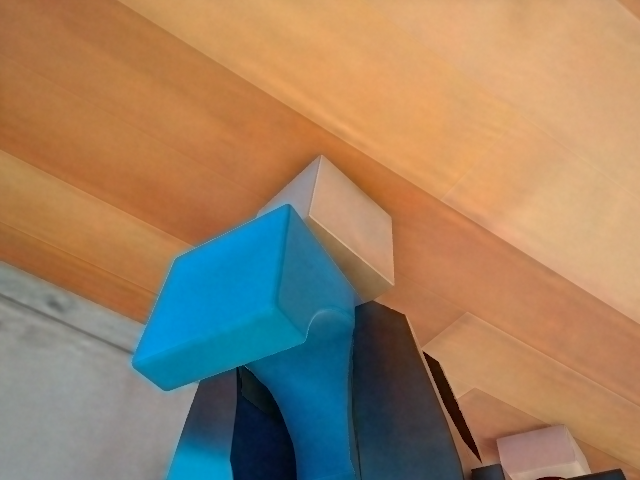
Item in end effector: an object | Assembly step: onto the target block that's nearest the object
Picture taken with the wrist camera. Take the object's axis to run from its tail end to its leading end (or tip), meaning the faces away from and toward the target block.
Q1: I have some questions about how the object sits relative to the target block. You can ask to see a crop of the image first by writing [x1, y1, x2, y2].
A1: [140, 130, 490, 480]
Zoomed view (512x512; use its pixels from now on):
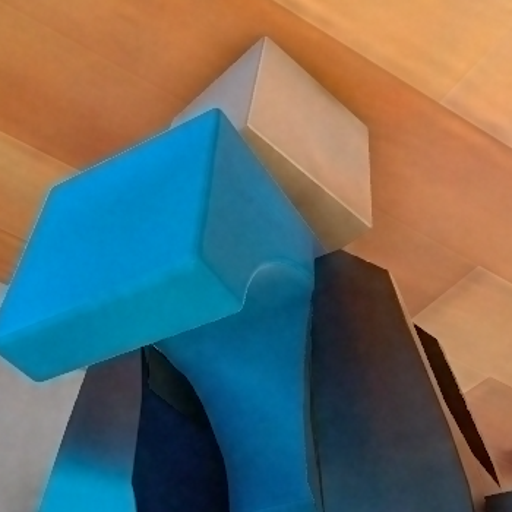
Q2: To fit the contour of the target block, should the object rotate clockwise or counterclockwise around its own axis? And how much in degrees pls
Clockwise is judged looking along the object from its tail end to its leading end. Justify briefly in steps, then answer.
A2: Across its leading end, its midline runs from [168, 302] to [324, 243]
Matched to the target block, that would run from [185, 315] to [308, 228]
So it's rolled about 16° clockwise
Final answer: Counterclockwise, 16 deg
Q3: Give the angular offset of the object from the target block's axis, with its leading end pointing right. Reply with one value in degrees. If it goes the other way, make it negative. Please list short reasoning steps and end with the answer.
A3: Leading end at [242, 274]
20 mm back along its center line: [233, 382]
If it were straight, that would be at [224, 381]
The difference has a component of 8.6 px right
At about 7.2 px/mm, that's 8.6 / 7.2 = 1.2 mm
Its tail end leans asin(1.2 / 20) = 3° that way, so its leading end points left
Final answer: -3
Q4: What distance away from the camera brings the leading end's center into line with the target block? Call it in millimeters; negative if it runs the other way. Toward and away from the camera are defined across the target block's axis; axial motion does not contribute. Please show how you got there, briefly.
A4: Leading end at [242, 274], target block at [252, 223]
Gap along the axis ≈ 9.2 mm
Pushed straight on, it lands at [249, 235]
Its miss has a component of 11.9 px away from the camera
Scale that way ≈ 4.21 px/mm
Offset = 11.9 / 4.21 = 2.8 mm
Final answer: -2.8
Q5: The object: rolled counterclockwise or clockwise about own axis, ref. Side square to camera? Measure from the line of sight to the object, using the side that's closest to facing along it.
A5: Counterclockwise
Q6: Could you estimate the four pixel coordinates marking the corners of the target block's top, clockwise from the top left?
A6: [133, 217], [246, 122], [376, 230], [257, 304]
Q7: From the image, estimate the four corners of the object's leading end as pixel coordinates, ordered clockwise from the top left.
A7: [49, 184], [218, 101], [401, 348], [258, 392]
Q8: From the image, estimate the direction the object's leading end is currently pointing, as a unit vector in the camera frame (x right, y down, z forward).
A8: [0.04, -0.62, 0.79]
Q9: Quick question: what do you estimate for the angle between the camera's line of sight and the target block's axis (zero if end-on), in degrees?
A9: 43 deg
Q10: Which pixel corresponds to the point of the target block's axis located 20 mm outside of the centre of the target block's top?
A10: [237, 316]
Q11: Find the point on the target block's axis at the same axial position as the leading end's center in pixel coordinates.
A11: [246, 262]
